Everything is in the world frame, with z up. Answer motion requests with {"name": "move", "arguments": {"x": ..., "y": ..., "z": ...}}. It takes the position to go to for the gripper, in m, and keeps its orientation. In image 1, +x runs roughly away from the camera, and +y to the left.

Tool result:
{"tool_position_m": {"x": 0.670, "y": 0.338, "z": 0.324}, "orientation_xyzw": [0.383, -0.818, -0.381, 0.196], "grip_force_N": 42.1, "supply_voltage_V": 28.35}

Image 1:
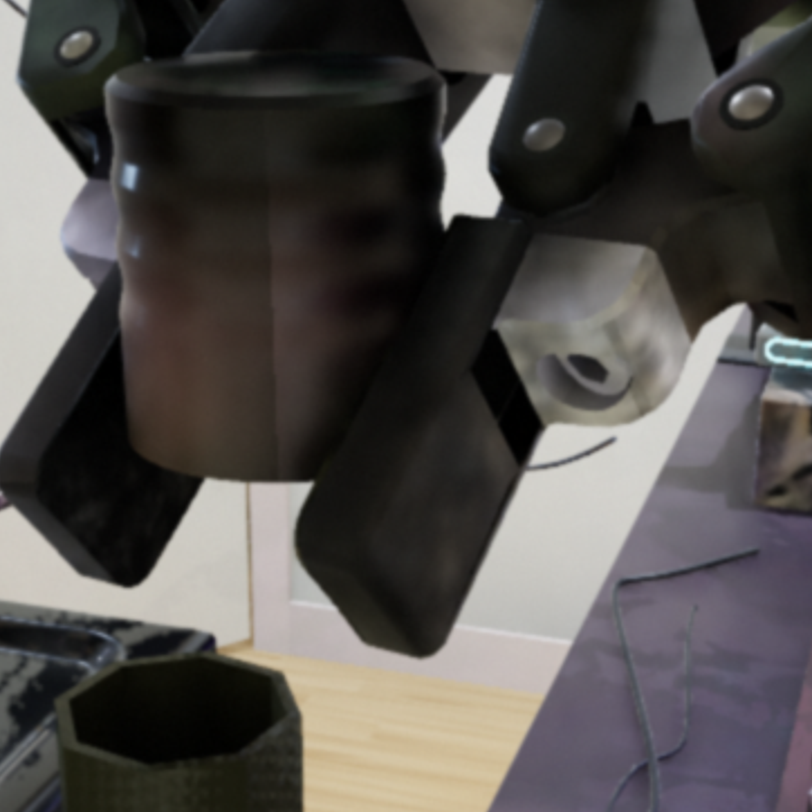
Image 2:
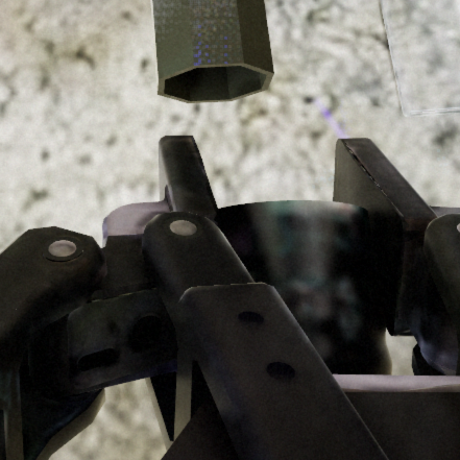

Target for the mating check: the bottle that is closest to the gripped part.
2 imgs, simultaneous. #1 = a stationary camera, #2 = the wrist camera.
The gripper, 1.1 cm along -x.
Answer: {"name": "move", "arguments": {"x": 0.659, "y": 0.338, "z": 0.324}}

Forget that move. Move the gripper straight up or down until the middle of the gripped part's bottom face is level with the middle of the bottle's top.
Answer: {"name": "move", "arguments": {"x": 0.670, "y": 0.338, "z": 0.294}}
